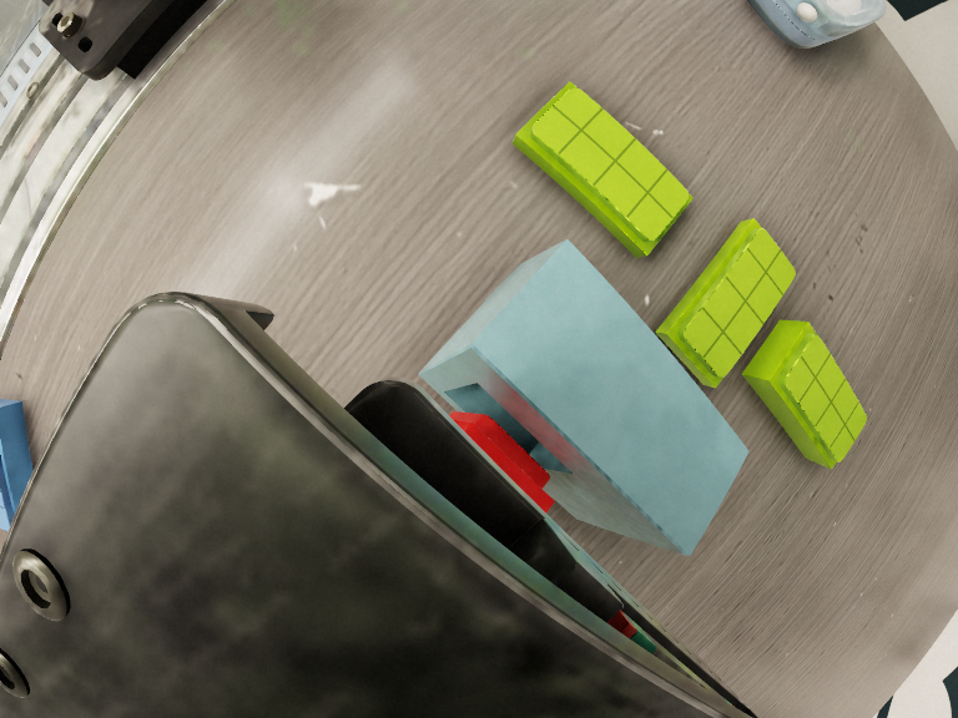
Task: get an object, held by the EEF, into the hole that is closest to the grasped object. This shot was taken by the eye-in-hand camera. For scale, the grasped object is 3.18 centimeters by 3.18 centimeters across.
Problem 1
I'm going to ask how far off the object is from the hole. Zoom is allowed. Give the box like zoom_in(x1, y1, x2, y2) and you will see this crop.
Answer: zoom_in(380, 320, 610, 550)
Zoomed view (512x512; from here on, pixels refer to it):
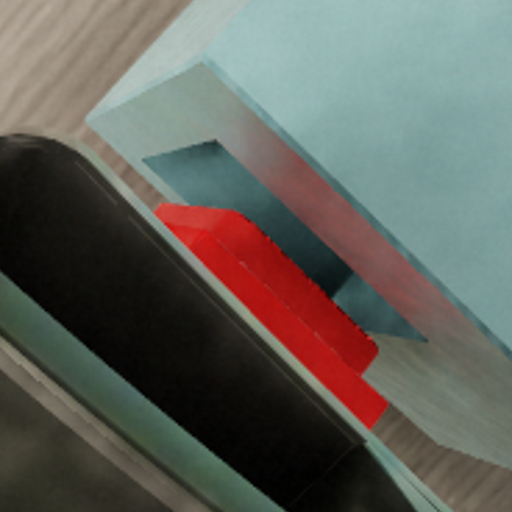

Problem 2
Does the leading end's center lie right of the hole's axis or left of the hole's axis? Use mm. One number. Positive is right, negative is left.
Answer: 2

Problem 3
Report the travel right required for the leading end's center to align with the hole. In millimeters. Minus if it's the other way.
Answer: -2

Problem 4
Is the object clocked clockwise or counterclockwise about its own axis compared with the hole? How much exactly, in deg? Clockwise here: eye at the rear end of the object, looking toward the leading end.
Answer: 7° clockwise

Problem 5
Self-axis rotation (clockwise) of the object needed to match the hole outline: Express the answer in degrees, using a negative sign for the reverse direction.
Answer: -7

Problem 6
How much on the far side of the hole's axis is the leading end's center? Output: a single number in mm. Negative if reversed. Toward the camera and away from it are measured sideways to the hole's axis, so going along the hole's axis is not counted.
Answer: 2

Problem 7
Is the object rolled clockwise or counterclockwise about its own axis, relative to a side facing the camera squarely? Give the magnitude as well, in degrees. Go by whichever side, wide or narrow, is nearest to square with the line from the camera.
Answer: 24° clockwise
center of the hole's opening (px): (272, 244)
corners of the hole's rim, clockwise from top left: (140, 159), (215, 139), (431, 343), (314, 320)
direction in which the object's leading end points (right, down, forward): [0.62, -0.71, 0.33]
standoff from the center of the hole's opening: 3 mm
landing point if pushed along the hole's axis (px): (281, 256)
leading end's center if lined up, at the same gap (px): (258, 262)
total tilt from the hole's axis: 2°
